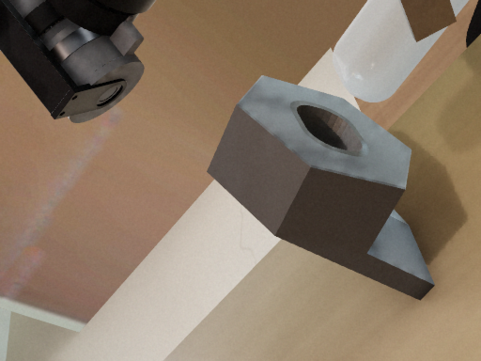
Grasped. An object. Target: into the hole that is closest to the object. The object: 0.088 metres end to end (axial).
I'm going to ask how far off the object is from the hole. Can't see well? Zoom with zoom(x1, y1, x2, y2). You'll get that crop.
zoom(220, 0, 460, 240)
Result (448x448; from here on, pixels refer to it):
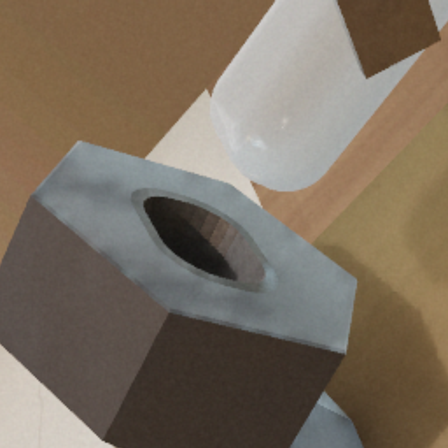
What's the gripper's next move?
Tilt the object's tail end 9.8° to the left, pivoting on its leading end. Then guide it straight in.
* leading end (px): (243, 162)
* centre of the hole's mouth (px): (203, 238)
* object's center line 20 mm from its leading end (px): (297, 92)
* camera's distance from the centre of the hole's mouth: 32.5 cm
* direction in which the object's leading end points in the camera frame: [-0.52, 0.71, 0.48]
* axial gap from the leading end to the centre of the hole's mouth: 20.8 mm
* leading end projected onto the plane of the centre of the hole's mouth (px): (204, 238)
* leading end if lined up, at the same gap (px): (243, 161)
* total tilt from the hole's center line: 9.8°
